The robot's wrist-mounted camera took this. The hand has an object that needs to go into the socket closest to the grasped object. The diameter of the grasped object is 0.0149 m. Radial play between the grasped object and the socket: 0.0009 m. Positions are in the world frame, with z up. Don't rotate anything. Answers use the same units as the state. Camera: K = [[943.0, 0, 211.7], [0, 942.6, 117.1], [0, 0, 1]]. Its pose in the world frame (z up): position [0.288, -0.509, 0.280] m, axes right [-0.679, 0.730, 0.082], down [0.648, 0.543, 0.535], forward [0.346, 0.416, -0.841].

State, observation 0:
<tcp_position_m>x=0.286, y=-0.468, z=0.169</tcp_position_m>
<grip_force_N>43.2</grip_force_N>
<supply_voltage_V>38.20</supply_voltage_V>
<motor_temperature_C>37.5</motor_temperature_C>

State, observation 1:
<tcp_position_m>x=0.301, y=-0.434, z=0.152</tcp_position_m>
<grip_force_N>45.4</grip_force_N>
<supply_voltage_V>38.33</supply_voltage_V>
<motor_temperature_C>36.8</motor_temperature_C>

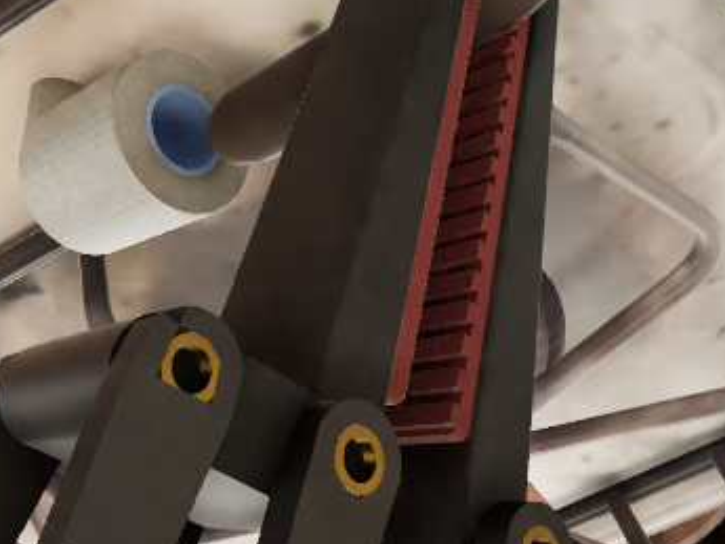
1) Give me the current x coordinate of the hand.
0.301 m
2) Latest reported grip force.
45.4 N
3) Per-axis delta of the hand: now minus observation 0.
x=0.015, y=0.034, z=-0.017
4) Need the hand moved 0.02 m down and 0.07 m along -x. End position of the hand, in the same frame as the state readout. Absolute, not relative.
x=0.231, y=-0.434, z=0.132
